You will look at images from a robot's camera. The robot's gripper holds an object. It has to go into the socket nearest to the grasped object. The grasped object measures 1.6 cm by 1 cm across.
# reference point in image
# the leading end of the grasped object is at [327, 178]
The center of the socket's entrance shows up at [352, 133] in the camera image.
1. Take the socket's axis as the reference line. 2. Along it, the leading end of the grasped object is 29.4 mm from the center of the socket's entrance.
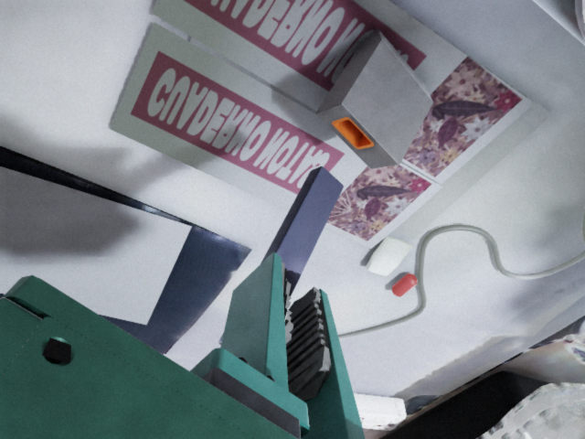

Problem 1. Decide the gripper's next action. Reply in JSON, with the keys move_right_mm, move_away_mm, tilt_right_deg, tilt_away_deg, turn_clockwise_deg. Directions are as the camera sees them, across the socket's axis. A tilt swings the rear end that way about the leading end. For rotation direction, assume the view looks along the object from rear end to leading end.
{"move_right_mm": -0.5, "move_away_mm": 2.5, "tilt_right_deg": -3, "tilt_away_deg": 8, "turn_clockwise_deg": 3}
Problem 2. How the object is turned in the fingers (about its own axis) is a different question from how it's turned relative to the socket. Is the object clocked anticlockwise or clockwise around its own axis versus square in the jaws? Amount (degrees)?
clockwise, 2 degrees
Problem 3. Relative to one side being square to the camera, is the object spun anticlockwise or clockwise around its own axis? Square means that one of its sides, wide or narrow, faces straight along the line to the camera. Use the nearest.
clockwise
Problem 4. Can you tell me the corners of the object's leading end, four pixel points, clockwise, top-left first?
[309, 170], [322, 164], [345, 185], [332, 190]
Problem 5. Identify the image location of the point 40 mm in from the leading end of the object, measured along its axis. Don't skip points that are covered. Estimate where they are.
[292, 246]
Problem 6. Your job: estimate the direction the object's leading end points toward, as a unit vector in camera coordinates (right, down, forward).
[0.42, -0.79, 0.44]
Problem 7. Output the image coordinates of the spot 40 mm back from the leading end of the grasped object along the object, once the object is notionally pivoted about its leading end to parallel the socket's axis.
[285, 247]
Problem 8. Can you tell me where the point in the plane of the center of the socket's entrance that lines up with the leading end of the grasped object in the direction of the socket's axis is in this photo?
[355, 132]
